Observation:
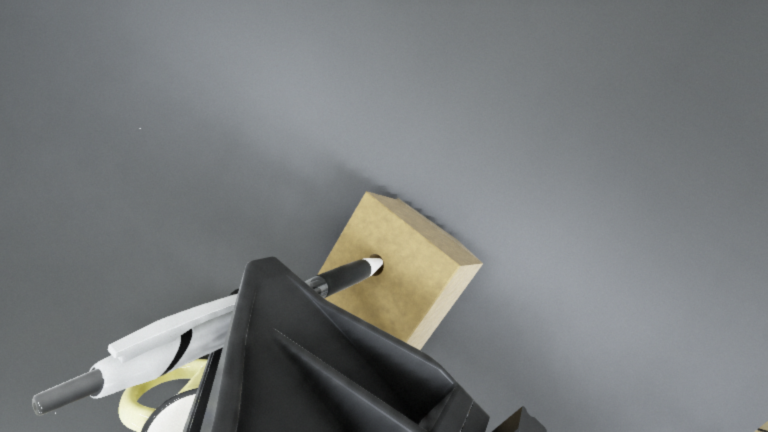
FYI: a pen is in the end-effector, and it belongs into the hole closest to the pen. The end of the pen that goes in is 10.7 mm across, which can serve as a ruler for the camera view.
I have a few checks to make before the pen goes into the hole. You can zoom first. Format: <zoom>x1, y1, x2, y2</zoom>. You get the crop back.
<zoom>320, 200, 420, 300</zoom>
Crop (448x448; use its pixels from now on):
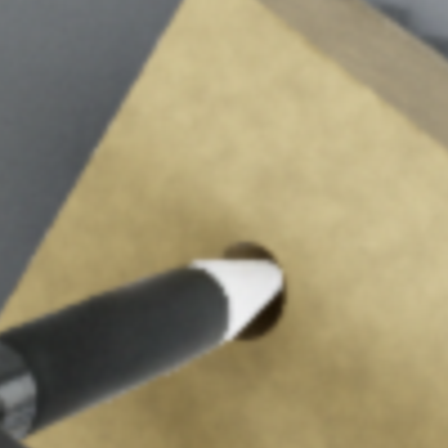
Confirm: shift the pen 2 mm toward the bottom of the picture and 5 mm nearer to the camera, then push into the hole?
Not yet. That move goes the wrong way. Swing the pen's tail end 10° toward the top of the picture and 3° further from the camera, pivoting on its leading end. Move the pen 2 mm toward the bottom of the picture and 5 mm further from the camera. Then guide it straight in.
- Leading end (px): (269, 276)
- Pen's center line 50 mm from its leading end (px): (21, 380)
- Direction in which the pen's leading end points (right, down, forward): [0.48, -0.08, 0.87]
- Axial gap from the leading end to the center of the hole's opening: 2 mm
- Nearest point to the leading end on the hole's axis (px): (235, 291)
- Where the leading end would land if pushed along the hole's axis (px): (278, 276)
